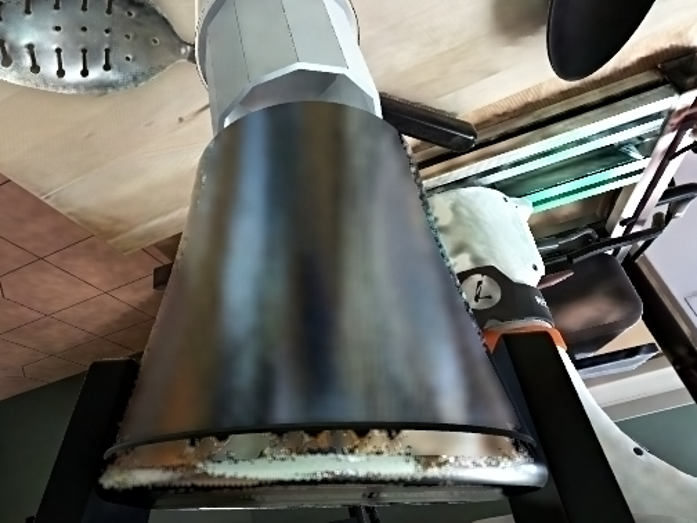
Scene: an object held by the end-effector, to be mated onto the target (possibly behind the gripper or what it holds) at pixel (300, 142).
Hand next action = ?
Tilt the object's tail end 9 deg right, pivoting on its leading end. Move the object 1.5 mm right and 2.8 mm farther from the camera. Then slide it straight on.
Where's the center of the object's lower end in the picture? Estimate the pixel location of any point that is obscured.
(306, 190)
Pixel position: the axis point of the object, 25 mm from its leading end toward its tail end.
(310, 292)
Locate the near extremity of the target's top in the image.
(282, 66)
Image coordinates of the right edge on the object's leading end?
(417, 175)
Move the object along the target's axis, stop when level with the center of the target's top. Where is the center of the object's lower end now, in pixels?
(292, 135)
